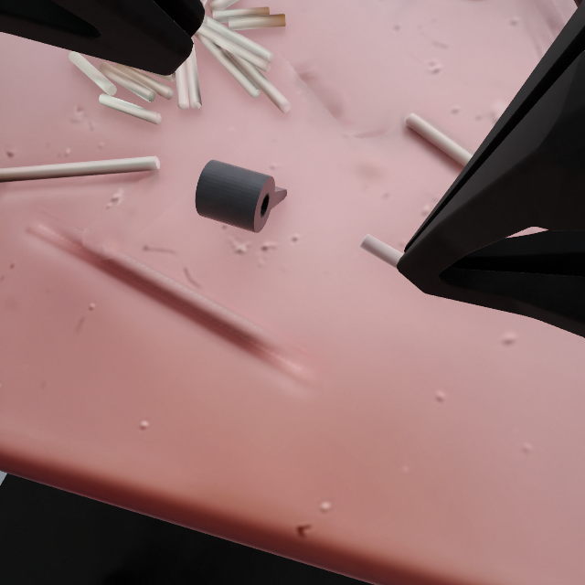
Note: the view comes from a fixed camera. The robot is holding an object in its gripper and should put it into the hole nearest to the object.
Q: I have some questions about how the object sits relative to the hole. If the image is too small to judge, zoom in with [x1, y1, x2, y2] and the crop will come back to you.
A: [160, 90, 430, 360]
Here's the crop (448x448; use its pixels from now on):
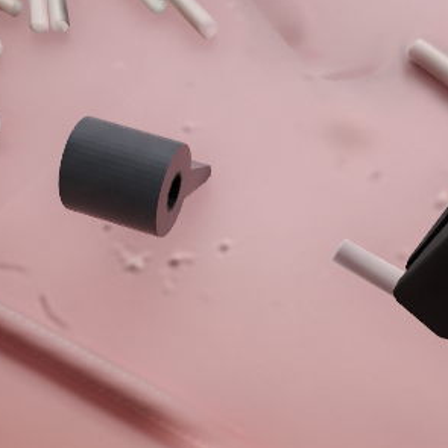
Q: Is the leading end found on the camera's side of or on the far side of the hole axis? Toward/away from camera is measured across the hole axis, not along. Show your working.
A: Leading end at [337, 249], hole at [174, 191]
Gap along the axis ≈ 36.0 mm
Pushed straight in, it lands at [162, 197]
Its miss has a component of 9.9 px towards the camera
Scale that way ≈ 1.33 px/mm
Offset = 9.9 / 1.33 = 7.4 mm
Answer: camera's side
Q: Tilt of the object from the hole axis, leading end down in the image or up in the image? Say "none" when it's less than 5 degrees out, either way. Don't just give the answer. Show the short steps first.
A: Leading end at [337, 249]
10 mm back along its center line: [382, 275]
If it were straight, that would be at [388, 264]
The difference has a component of 11.7 px down in the image
At about 5.31 px/mm, that's 11.7 / 5.31 = 2.2 mm
Its back end leans asin(2.2 / 10) = 13° that way, so its leading end points up in the image
Answer: up
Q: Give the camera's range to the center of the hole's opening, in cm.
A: 14.4 cm
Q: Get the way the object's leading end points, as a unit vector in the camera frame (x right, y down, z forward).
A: [-0.87, -0.49, 0.00]
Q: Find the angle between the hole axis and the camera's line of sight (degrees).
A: 75 degrees
